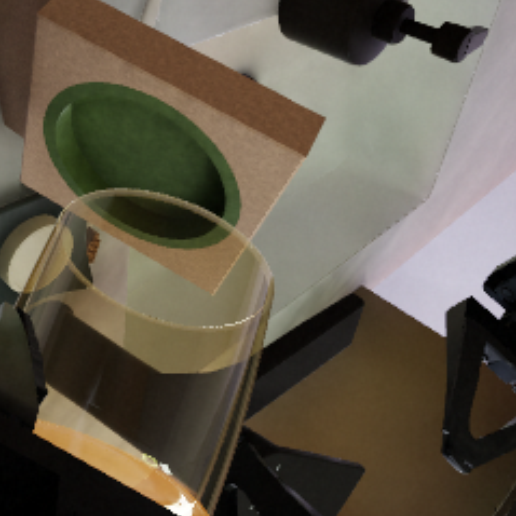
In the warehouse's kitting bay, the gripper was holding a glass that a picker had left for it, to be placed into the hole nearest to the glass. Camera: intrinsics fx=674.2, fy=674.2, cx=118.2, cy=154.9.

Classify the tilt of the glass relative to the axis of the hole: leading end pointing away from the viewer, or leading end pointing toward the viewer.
away

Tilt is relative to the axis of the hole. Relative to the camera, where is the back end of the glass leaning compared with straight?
Toward the camera

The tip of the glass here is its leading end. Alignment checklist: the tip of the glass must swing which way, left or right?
right

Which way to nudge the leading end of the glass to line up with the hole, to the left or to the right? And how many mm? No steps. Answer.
left, 24 mm

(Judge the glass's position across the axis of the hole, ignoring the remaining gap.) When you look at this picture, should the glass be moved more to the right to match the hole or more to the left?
left

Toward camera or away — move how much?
20 mm away from the camera.

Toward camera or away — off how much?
20 mm toward the camera.

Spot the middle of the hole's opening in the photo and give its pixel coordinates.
x=136, y=172

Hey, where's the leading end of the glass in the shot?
x=161, y=264

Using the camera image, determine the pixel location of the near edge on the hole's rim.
x=167, y=117

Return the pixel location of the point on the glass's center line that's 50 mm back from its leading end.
x=107, y=413

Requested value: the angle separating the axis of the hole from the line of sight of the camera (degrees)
54°

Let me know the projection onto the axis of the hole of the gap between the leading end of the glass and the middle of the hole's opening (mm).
39 mm

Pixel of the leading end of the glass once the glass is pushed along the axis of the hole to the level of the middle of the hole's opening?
x=211, y=181

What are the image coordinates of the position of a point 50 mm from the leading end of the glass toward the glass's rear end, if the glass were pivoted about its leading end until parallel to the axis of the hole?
x=79, y=401

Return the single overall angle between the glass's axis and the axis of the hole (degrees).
10°
